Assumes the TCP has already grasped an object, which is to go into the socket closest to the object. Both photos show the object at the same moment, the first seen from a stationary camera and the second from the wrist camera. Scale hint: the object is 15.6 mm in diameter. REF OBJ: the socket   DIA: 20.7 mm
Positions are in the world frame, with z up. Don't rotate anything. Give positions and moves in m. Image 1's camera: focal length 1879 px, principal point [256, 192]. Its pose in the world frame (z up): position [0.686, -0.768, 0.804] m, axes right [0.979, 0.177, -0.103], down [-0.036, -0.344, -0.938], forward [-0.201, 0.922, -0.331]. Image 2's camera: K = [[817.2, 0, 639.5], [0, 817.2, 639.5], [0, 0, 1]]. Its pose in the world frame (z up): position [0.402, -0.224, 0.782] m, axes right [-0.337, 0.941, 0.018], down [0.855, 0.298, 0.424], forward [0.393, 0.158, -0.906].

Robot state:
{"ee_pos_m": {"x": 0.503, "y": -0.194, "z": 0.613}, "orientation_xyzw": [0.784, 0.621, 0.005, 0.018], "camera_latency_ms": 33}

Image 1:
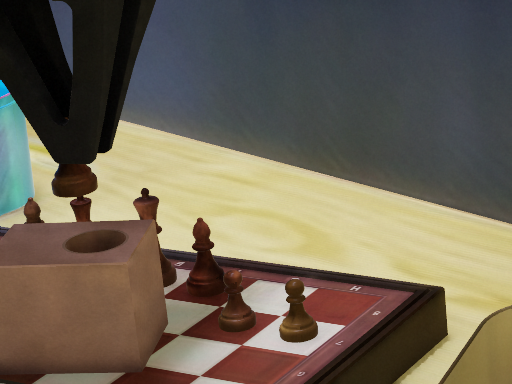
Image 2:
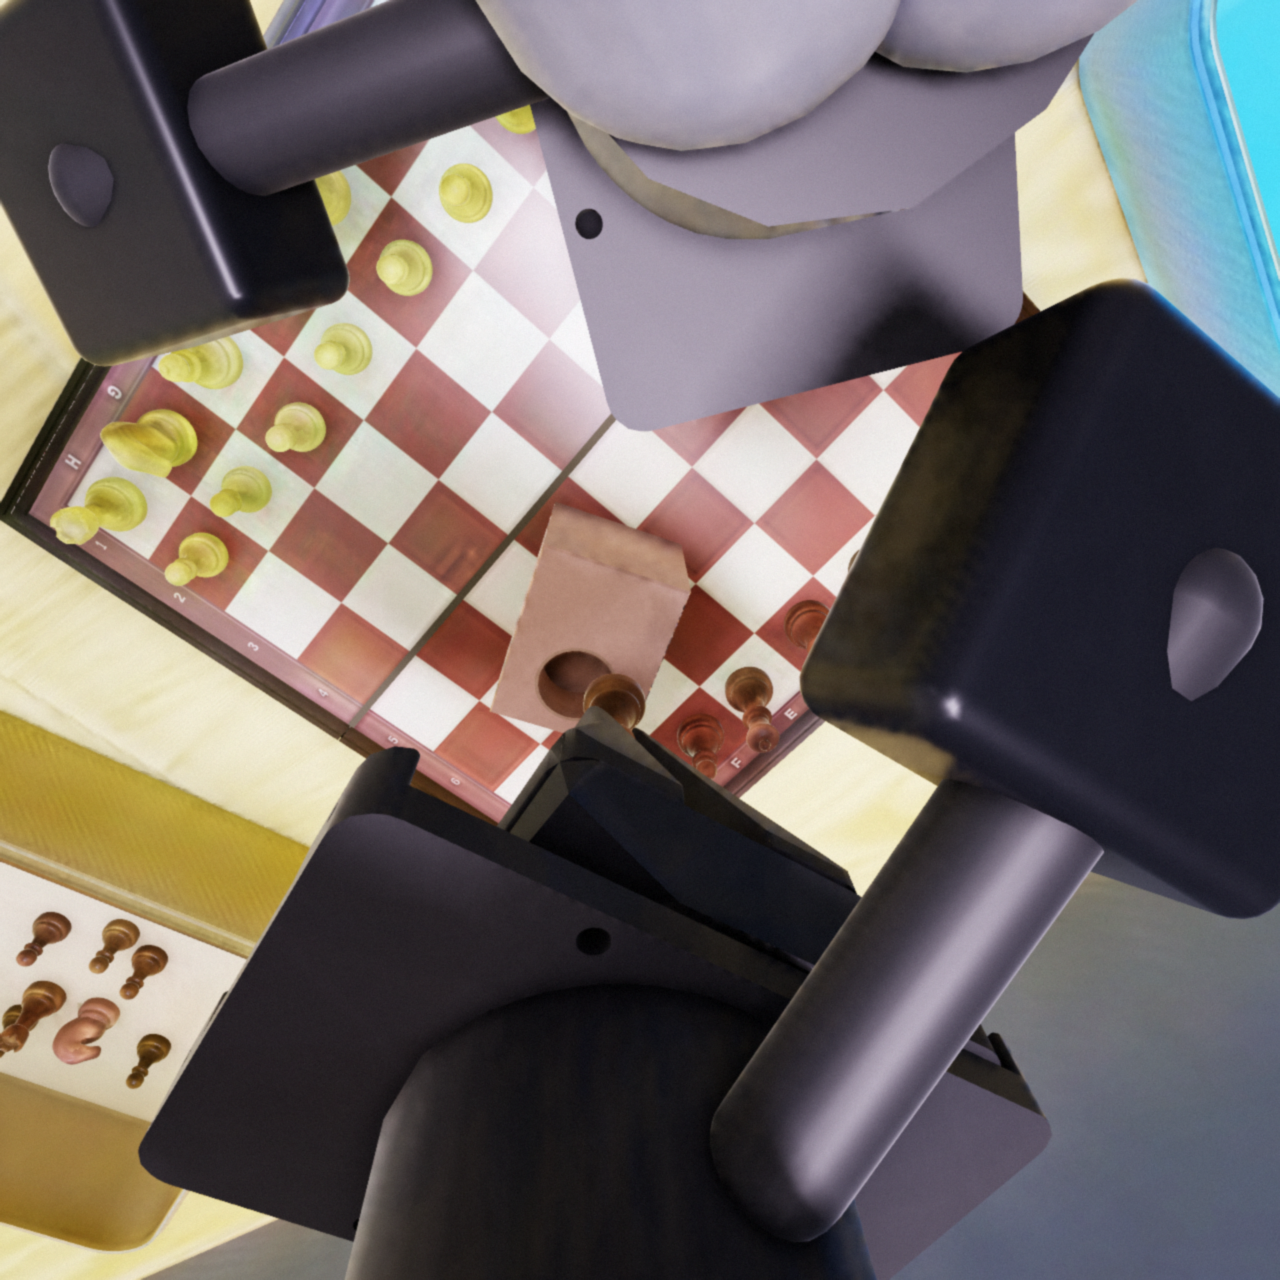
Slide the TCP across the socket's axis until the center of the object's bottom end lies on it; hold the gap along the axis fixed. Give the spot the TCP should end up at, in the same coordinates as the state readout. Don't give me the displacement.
{"x": 0.510, "y": -0.203, "z": 0.613}
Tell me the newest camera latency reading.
33 ms
